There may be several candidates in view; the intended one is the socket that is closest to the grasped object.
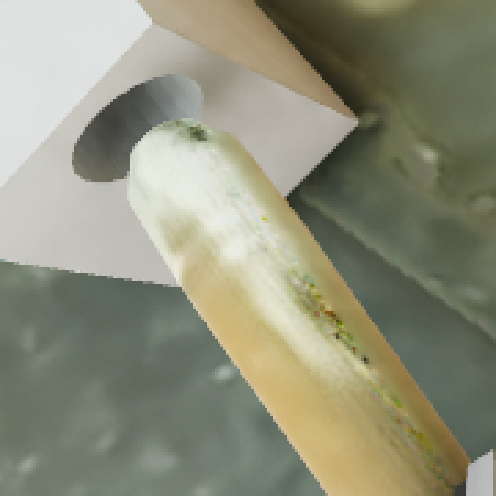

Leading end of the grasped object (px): (164, 142)
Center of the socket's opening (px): (138, 130)
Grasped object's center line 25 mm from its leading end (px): (254, 270)
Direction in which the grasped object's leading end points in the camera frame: [-0.54, -0.75, 0.38]
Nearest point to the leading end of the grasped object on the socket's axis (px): (158, 154)
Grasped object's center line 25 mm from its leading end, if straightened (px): (263, 264)
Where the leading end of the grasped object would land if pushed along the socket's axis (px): (144, 117)
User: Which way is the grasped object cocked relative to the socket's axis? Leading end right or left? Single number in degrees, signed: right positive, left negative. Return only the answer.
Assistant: 4
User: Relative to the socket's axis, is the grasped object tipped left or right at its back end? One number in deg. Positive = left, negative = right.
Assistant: 4
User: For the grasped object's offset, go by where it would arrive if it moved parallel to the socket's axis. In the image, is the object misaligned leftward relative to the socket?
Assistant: No
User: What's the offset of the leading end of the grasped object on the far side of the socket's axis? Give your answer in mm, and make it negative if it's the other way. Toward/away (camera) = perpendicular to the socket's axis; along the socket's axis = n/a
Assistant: -2.0
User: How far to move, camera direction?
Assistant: 2.0 mm away from the camera.
